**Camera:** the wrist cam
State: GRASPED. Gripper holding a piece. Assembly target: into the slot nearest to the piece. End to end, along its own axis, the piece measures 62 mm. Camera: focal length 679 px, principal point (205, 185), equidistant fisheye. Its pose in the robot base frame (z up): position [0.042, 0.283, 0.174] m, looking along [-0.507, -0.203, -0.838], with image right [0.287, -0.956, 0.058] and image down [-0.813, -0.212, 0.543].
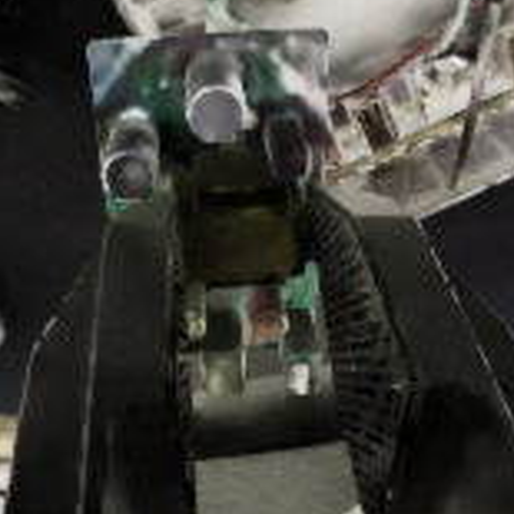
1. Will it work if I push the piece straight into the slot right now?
No. Tilt the piece's tail end 9° left, pivoting on its leading end. Move the piece 3 mm right and 4 mm to the near side. Then push it straight in.
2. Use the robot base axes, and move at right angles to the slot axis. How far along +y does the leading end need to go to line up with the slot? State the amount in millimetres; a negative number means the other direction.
-3
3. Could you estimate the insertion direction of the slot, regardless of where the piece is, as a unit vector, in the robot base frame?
[-0.88, -0.47, 0.00]
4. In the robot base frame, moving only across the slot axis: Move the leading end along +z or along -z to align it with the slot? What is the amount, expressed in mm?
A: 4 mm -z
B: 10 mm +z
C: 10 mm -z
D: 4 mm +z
D
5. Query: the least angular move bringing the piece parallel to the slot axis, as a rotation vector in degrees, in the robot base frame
[1, -2, 9]
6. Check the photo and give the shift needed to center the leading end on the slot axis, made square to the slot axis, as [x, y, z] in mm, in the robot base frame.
[1.6, -3.1, 4.0]
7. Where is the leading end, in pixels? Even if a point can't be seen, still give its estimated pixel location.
(223, 373)
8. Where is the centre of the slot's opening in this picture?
(251, 417)
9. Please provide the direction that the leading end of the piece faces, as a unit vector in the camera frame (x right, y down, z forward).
[0.04, 0.86, 0.51]
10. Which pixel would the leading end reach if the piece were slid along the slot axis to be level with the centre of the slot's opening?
(231, 404)
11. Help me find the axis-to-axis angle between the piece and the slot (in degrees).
9
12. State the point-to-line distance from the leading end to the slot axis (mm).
5
